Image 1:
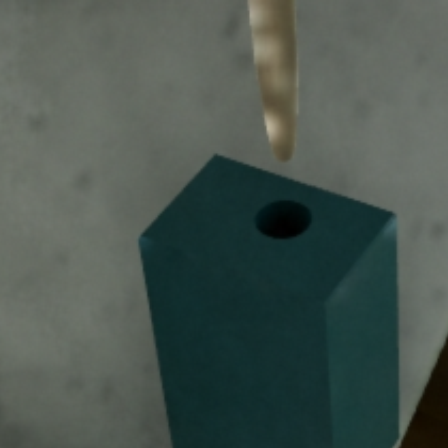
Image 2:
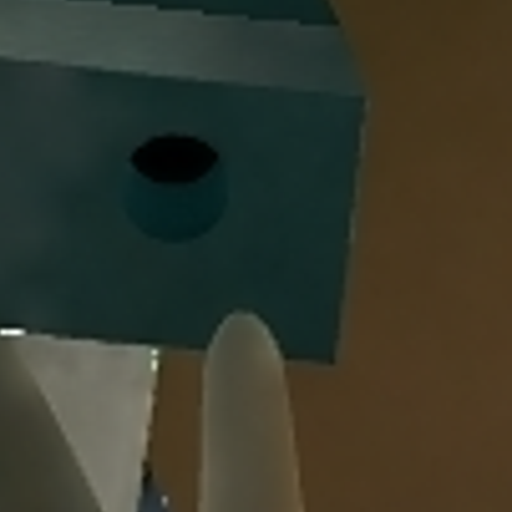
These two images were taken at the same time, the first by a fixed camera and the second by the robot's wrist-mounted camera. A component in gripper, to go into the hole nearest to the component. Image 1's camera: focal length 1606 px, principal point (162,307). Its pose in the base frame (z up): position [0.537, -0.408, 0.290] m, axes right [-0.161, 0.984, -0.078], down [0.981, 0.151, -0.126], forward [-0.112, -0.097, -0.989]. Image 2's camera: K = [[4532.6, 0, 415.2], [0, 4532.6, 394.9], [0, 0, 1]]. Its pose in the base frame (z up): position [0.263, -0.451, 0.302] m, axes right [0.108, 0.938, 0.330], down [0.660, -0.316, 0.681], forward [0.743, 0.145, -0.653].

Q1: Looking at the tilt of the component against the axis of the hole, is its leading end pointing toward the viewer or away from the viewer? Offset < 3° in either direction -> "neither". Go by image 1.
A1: neither
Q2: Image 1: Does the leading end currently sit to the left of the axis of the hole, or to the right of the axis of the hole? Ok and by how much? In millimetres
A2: Right, 1 mm
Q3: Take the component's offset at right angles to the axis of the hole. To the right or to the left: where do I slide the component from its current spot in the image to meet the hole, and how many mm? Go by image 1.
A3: To the left, 1 mm
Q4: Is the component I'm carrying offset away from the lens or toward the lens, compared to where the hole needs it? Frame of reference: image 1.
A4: It's offset toward the lens.
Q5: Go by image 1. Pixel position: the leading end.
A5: (284,158)
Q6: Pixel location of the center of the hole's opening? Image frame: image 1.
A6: (283,219)
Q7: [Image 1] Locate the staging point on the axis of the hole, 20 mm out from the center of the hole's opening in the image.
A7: (274,104)
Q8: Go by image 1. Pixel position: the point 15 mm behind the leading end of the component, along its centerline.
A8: (276,61)
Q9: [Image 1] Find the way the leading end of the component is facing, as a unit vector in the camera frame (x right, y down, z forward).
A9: [0.12, 0.72, 0.69]
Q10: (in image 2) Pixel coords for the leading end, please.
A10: (241,328)
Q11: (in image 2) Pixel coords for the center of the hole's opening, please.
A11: (174,188)
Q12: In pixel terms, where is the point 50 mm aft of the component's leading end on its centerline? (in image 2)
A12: (249,470)
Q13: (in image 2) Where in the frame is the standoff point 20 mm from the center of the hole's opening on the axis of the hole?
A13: (175,230)
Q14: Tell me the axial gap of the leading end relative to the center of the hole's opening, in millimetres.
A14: 18 mm
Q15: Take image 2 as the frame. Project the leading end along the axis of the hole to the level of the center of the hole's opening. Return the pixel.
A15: (237,286)
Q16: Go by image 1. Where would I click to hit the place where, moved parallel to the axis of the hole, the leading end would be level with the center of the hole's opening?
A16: (292,260)
